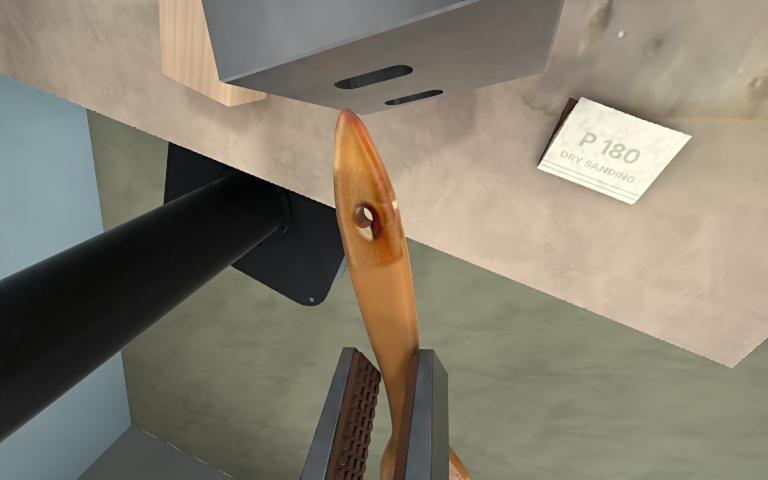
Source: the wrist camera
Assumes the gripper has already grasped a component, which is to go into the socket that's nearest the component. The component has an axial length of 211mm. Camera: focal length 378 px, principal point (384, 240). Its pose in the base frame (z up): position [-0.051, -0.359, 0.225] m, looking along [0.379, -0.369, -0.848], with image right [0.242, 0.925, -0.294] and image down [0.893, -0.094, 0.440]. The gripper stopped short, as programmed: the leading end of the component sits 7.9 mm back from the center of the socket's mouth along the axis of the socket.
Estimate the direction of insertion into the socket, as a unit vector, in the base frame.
[-0.97, 0.00, -0.24]
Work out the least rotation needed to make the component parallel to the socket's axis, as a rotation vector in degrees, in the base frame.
[0, -5, 0]
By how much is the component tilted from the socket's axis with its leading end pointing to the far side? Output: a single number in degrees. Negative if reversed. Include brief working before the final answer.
If it were straight, the component would be seen about 80° from end-on
It's seen about 84° from end-on
Its back end leans 84 - 80 = 4° to the far side, so its leading end points to the near side
=> -4
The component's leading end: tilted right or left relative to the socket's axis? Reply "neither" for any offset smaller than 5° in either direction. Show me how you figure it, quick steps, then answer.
Leading end at (345, 108)
50 mm back along its center line: (379, 267)
If it were straight, that would be at (374, 272)
The difference has a component of 5.5 px right
At about 3.13 px/mm, that's 5.5 / 3.13 = 1.8 mm
Its back end leans asin(1.8 / 50) = 2° that way, so its leading end points left
=> neither
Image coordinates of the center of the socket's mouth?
(373, 78)
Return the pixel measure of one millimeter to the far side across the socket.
0.9
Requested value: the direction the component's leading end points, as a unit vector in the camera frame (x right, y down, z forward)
[-0.19, -0.95, -0.24]
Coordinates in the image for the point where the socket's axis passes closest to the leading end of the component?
(377, 105)
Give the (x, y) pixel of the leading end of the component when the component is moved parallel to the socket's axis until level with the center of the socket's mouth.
(340, 80)
